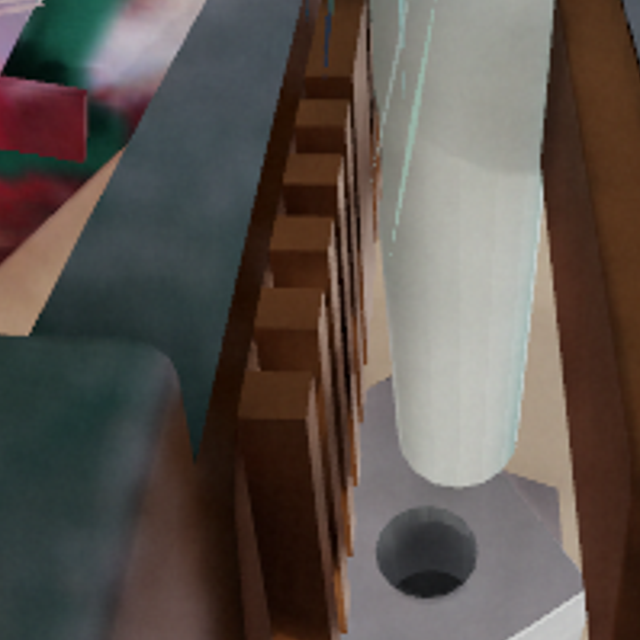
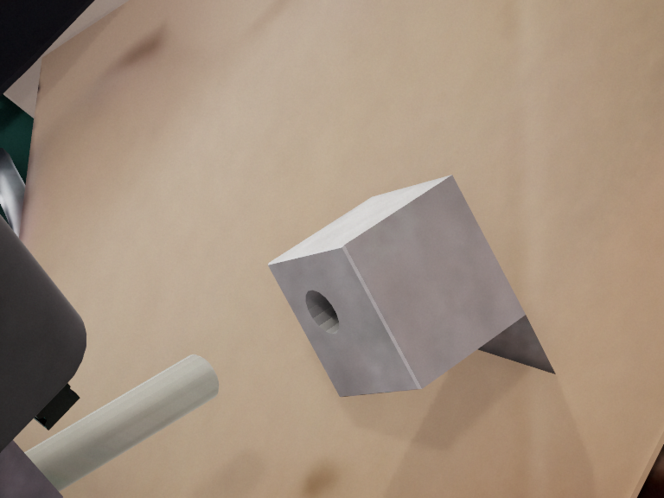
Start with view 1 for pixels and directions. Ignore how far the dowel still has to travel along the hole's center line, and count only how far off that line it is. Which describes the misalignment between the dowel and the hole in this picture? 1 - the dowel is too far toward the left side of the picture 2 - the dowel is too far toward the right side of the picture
2
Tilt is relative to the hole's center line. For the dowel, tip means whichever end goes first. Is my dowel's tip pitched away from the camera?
Yes.
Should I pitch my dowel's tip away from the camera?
No.
